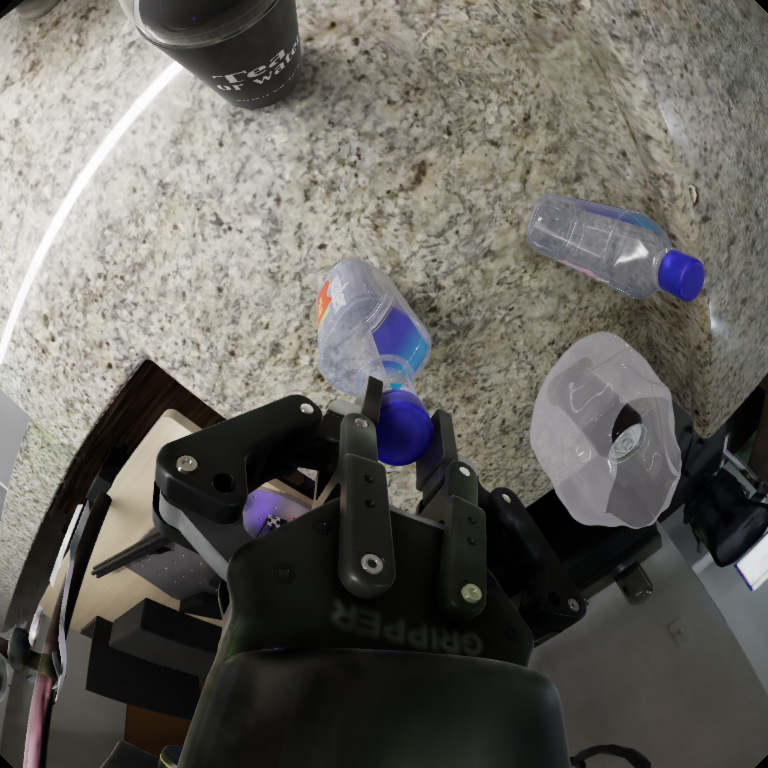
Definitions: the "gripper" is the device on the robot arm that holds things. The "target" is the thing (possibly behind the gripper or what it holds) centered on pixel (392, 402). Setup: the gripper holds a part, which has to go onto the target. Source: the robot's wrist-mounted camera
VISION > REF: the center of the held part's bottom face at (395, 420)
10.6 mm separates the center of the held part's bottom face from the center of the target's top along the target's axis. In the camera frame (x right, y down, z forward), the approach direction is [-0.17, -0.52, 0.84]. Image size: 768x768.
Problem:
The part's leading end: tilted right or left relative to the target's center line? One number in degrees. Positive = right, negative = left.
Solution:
1

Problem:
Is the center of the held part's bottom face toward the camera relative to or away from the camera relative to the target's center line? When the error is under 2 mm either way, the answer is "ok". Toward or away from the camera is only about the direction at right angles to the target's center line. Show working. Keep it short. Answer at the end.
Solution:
Leading end at (395, 420), target at (392, 402)
Gap along the axis ≈ 10.6 mm
Pushed straight on, it lands at (391, 407)
Its miss has a component of 4.9 px away from the camera
Scale that way ≈ 1.6 px/mm
Offset = 4.9 / 1.6 = 3.1 mm
So: away

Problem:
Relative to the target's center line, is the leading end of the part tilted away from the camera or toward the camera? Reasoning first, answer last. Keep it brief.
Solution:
Leading end at (395, 420)
20 mm back along its center line: (399, 435)
If it were straight, that would be at (404, 447)
The difference has a component of 11.1 px toward the camera
At about 1.69 px/mm, that's 11.1 / 1.69 = 6.6 mm
Its back end leans asin(6.6 / 20) = 19° that way, so its leading end points away from the camera
So: away
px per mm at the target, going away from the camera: 1.6
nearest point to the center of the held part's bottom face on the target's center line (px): (396, 414)
